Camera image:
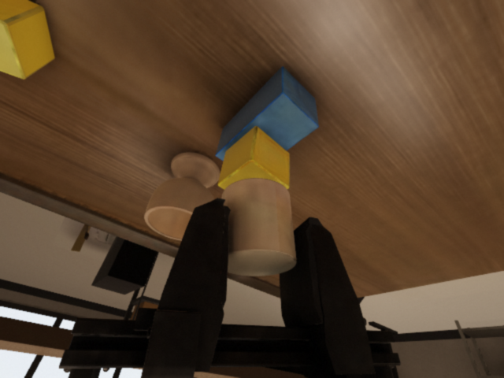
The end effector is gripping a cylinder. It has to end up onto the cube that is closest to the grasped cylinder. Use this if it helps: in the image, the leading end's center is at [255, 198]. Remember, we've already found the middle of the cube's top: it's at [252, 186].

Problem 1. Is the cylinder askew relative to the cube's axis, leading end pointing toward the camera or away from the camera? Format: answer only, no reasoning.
Toward
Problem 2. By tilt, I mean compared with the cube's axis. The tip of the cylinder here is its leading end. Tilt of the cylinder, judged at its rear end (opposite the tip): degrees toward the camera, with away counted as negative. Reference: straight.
-5°
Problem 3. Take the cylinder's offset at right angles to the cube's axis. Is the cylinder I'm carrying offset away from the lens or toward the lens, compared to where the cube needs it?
It's offset toward the lens.
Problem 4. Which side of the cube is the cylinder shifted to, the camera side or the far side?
The camera side, 17 mm.
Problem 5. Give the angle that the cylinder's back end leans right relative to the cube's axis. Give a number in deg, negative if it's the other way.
+6
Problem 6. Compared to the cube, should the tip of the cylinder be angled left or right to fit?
Right.
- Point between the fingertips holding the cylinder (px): [258, 217]
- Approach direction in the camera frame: [0.09, -0.76, 0.64]
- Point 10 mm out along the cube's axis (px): [251, 201]
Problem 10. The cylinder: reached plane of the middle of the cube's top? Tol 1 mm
No
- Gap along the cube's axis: 21 mm
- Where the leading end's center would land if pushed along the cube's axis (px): [259, 165]
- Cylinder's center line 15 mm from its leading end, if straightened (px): [252, 227]
